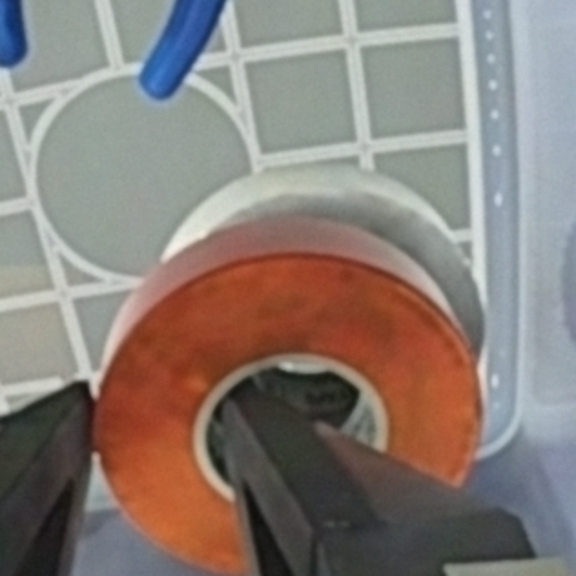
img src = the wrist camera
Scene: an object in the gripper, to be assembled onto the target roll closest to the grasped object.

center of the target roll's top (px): (320, 351)
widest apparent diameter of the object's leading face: 358 px
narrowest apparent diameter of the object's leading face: 307 px
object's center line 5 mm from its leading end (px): (286, 400)
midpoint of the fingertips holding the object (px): (159, 395)
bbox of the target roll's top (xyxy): [146, 189, 487, 483]
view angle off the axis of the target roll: 30.9°
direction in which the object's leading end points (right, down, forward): [0.04, -0.56, 0.83]
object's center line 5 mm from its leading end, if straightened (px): (286, 400)
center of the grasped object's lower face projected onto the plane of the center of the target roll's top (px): (281, 358)
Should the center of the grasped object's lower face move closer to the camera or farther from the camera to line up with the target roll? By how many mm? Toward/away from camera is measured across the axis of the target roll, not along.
closer, 0.3 mm
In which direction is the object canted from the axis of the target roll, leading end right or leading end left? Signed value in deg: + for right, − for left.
-0.6
